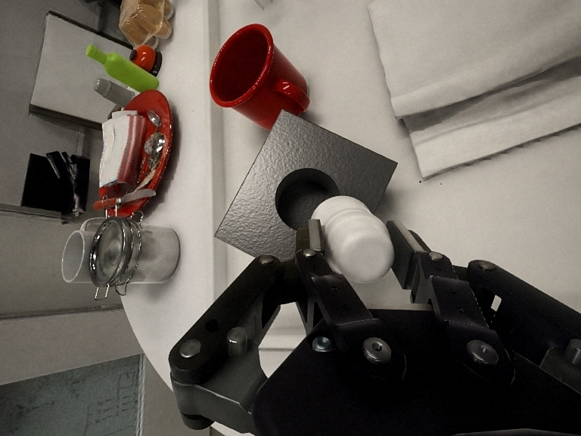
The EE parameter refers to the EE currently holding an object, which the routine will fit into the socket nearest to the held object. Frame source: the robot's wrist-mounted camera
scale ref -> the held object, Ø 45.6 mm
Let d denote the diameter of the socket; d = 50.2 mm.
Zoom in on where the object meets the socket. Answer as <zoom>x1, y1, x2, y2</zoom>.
<zoom>240, 130, 440, 330</zoom>
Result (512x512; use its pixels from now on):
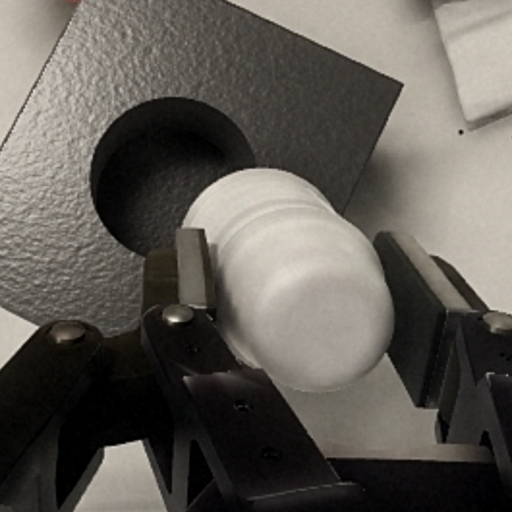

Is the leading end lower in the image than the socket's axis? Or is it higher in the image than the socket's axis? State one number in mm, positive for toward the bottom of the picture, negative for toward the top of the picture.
22.1

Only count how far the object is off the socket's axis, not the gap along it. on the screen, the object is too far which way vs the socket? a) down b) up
a

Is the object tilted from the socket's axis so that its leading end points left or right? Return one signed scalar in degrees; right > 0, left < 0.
0.5

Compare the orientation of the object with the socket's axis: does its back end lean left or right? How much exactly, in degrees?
0.5° left

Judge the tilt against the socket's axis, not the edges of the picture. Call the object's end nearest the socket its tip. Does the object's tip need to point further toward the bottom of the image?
Yes

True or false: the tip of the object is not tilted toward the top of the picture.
False

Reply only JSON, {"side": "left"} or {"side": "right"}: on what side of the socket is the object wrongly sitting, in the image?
{"side": "right"}

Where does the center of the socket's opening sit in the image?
x=173, y=178

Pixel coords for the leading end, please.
x=259, y=249

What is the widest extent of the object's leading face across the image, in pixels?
164

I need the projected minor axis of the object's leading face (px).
158

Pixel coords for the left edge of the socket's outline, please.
x=89, y=178

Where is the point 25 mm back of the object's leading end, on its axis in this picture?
x=275, y=269

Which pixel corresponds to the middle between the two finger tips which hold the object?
x=285, y=267

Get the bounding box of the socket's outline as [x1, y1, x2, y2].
[89, 97, 257, 262]

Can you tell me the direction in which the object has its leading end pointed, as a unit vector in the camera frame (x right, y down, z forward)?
[0.02, -0.17, 0.99]

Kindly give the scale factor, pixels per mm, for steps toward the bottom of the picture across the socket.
3.3

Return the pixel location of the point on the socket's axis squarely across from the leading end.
x=175, y=172

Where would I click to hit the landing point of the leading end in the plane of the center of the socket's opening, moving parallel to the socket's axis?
x=253, y=252
